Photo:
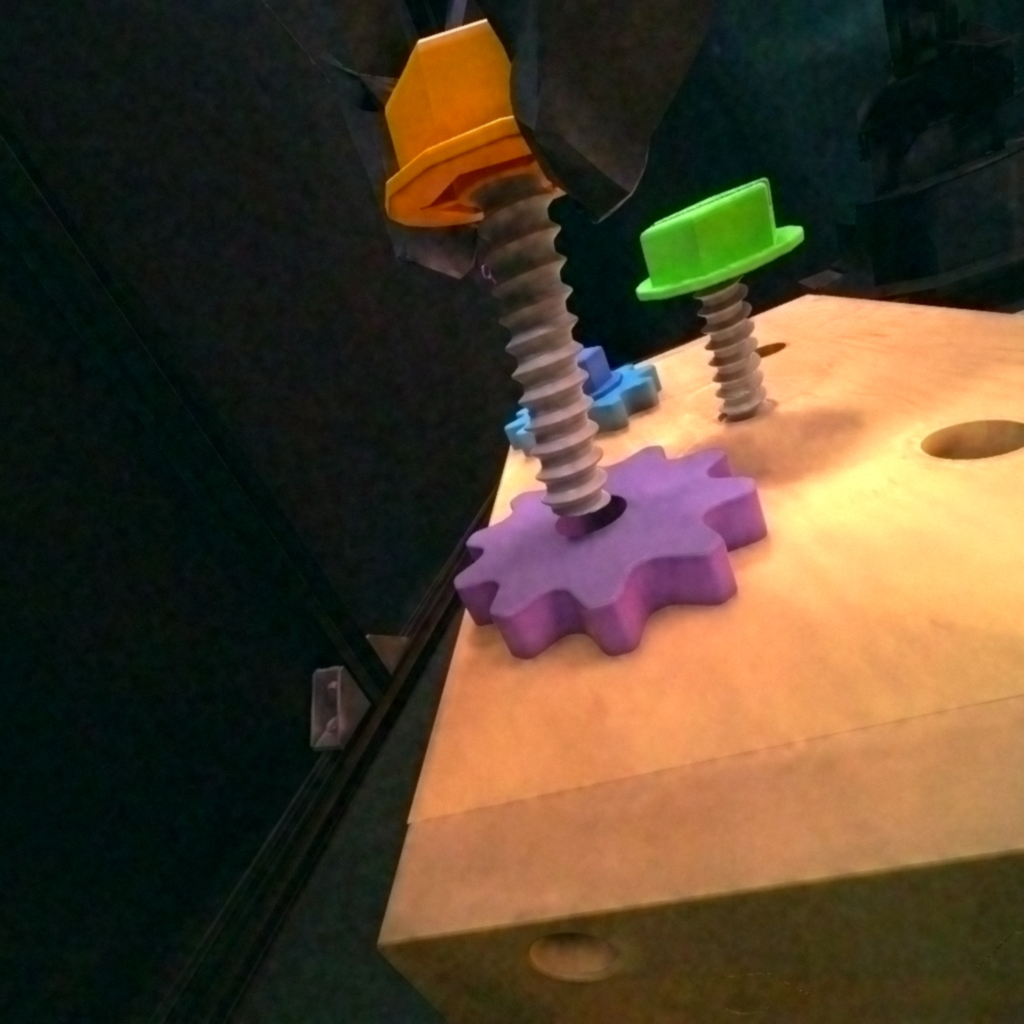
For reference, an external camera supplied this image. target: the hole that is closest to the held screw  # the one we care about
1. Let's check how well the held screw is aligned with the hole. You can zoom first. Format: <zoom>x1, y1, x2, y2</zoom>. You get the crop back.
<zoom>330, 170, 840, 680</zoom>
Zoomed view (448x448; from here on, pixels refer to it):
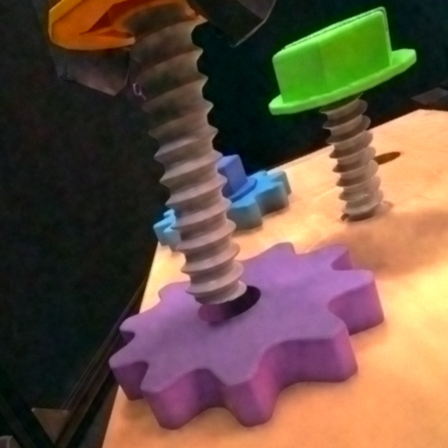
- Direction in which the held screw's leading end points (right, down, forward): [0.24, 0.92, 0.31]

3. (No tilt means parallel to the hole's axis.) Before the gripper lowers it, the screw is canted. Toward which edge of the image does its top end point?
Right

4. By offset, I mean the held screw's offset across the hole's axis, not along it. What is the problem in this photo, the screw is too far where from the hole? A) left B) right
A

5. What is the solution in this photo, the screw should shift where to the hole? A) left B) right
B
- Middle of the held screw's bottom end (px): (218, 294)
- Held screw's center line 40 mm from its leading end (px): (169, 62)

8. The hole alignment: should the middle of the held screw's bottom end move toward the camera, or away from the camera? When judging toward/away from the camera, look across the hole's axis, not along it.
Away
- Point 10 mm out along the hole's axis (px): (210, 259)

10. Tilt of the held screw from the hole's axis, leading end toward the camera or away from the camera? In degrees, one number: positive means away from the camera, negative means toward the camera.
-4
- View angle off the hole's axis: 65°
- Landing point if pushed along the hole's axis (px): (227, 316)
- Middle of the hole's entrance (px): (228, 302)
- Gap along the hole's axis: 5 mm
